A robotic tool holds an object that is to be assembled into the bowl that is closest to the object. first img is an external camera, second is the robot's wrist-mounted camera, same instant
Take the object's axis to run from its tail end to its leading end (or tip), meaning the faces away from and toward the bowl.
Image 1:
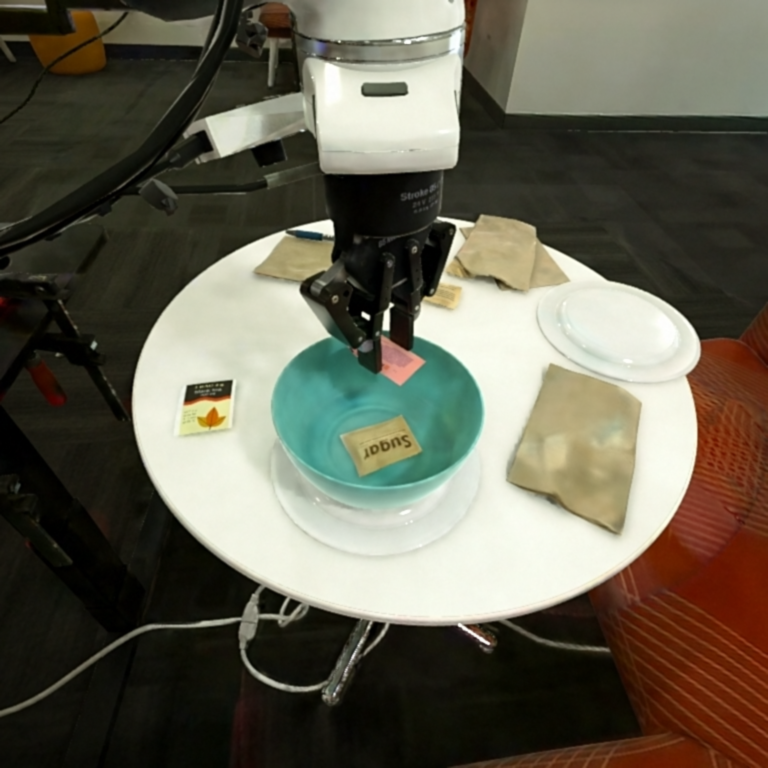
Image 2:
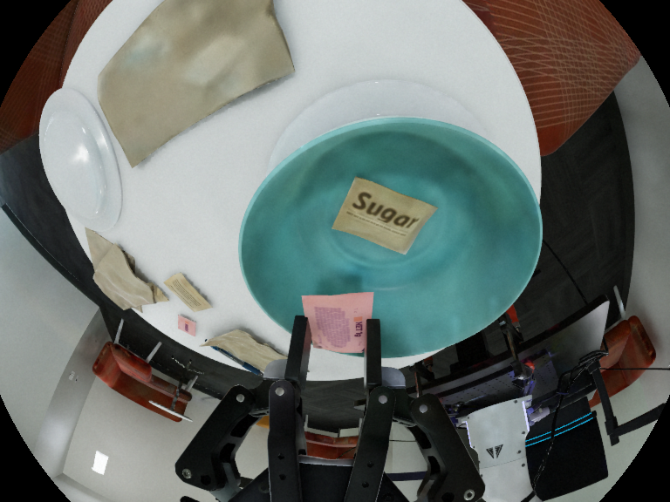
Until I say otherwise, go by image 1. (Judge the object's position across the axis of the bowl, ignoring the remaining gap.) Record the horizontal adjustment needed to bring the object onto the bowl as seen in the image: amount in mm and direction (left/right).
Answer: 5.2 mm left

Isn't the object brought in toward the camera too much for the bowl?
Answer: No
